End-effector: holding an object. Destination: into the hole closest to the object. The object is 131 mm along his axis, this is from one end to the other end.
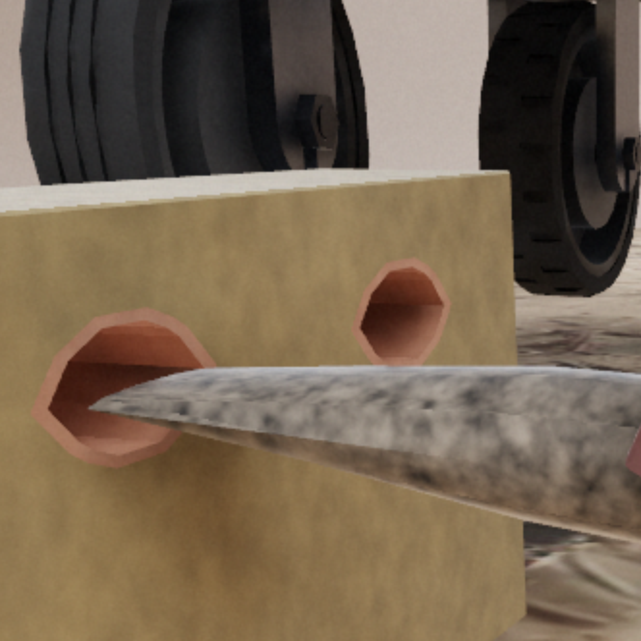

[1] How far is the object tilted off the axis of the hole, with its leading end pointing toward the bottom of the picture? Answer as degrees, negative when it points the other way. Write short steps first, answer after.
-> Leading end at x=156, y=388
30 mm back along its center line: x=430, y=427
If it were straight, that would be at x=423, y=403
The difference has a component of 23.9 px toward the bottom of the picture
At about 10.51 px/mm, that's 23.9 / 10.51 = 2.3 mm
Its tail end leans asin(2.3 / 30) = 4° that way, so its leading end points toward the top of the picture
Answer: -4
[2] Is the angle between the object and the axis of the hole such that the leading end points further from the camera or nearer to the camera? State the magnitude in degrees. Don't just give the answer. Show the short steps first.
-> If it were straight, the object would be seen about 54° from end-on
It's seen about 58° from end-on
Its tail end leans 58 - 54 = 4° further from the camera, so its leading end points nearer to the camera
Answer: 4° nearer
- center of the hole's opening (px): x=131, y=387
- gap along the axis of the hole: 3.1 mm
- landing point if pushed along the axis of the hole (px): x=130, y=386
